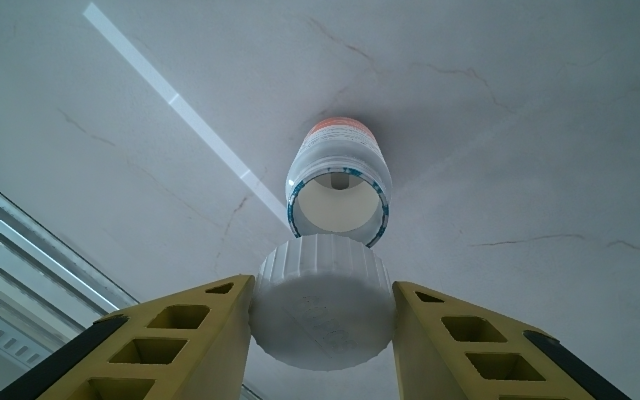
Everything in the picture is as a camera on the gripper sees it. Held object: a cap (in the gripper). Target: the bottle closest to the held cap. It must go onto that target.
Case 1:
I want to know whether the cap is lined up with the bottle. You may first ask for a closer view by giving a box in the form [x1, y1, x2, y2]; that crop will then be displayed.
[190, 70, 490, 370]
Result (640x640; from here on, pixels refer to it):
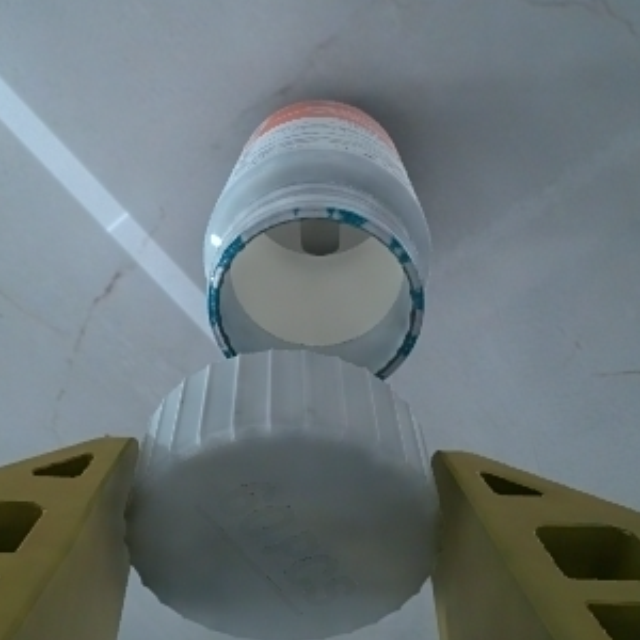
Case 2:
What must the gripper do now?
Swing the cap's rear end 4 deg left and 5 deg towards the camera, pivoting on its leading end. Move the cap 3.3 mm right and 16.4 mm towards the camera. Then push it straight on.
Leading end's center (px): (283, 463)
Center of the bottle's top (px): (315, 311)
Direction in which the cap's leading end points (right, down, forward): [0.01, -0.49, 0.87]
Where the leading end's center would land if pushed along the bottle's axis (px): (289, 394)
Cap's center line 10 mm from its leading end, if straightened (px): (279, 512)
